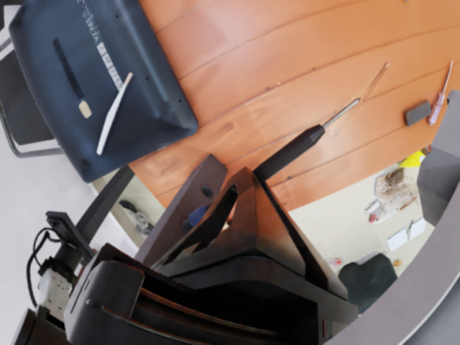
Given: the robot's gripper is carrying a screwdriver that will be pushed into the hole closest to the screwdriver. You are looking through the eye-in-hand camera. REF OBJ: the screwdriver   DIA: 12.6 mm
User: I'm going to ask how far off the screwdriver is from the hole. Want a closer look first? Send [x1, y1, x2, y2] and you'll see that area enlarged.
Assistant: [150, 170, 250, 270]
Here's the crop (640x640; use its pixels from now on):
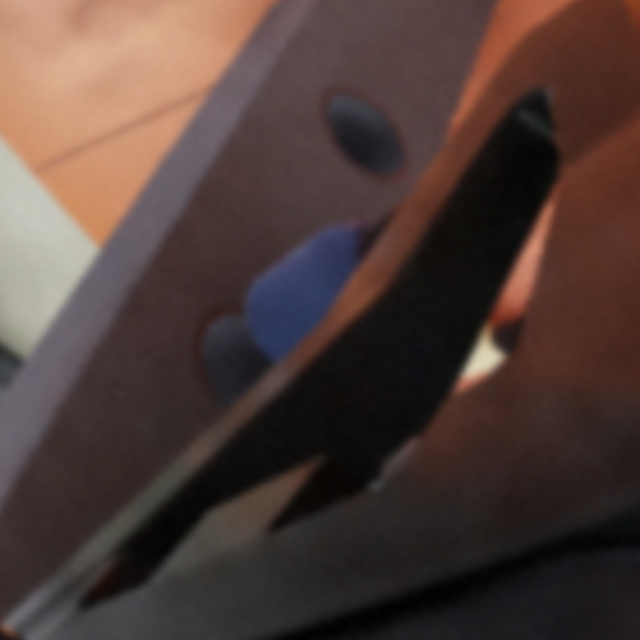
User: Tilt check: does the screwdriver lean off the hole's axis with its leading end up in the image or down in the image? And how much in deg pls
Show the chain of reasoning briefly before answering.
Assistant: Leading end at [283, 328]
10 mm back along its center line: [337, 291]
If it were straight, that would be at [338, 286]
The difference has a component of 3.6 px down in the image
At about 9.18 px/mm, that's 3.6 / 9.18 = 0.4 mm
Its back end leans asin(0.4 / 10) = 2° that way, so its leading end points up in the image
Answer: up, 2 degrees
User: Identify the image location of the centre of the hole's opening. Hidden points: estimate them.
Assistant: [255, 370]
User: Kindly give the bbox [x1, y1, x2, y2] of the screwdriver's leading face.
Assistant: [238, 279, 327, 379]
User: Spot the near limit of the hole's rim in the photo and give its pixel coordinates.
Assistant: [220, 397]
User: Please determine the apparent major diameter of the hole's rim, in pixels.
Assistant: 127 px
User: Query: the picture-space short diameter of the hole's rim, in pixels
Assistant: 84 px
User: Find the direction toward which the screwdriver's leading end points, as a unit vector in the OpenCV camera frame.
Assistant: [-0.69, 0.55, 0.47]
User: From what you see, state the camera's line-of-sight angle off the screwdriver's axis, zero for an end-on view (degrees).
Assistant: 46 degrees
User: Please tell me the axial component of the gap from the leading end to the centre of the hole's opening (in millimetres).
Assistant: 7.3 mm
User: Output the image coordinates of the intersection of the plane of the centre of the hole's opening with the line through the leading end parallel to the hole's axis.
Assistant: [247, 357]
